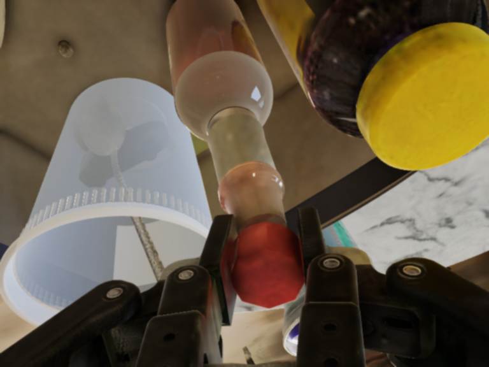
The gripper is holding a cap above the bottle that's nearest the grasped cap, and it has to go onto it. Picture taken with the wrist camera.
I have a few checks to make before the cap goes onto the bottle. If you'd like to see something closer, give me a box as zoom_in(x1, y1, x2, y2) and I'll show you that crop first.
zoom_in(200, 170, 320, 290)
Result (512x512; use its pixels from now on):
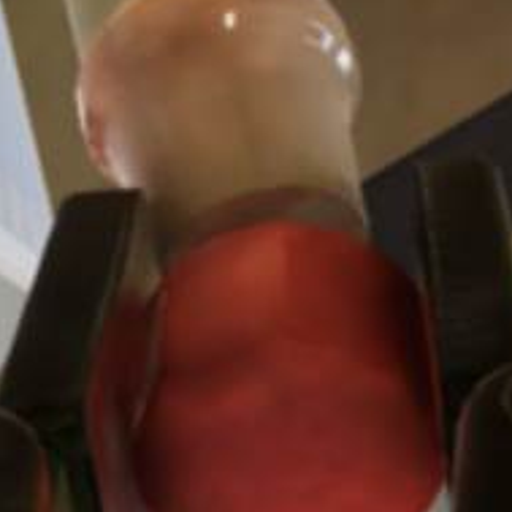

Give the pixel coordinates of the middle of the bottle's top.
[266, 259]

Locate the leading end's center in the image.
[286, 347]

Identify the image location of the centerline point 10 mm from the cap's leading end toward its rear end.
[286, 430]

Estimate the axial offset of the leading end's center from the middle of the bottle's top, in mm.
9.6 mm

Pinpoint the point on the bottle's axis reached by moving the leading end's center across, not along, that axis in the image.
[292, 349]

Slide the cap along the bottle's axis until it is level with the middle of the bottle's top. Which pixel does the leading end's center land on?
[261, 257]

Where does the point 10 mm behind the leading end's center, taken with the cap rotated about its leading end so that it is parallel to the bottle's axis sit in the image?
[314, 450]

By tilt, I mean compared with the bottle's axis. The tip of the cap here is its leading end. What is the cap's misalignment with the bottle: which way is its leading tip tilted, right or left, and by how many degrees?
Right, 9.8 degrees

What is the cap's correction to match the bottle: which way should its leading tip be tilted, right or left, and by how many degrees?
Left, 9.8 degrees

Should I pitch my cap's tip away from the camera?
No.

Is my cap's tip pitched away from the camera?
Yes.

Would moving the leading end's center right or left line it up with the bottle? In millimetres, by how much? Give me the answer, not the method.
right, 0.4 mm

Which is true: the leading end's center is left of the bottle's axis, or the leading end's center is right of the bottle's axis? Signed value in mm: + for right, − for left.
-0.4

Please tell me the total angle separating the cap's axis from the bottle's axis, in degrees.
19.1°
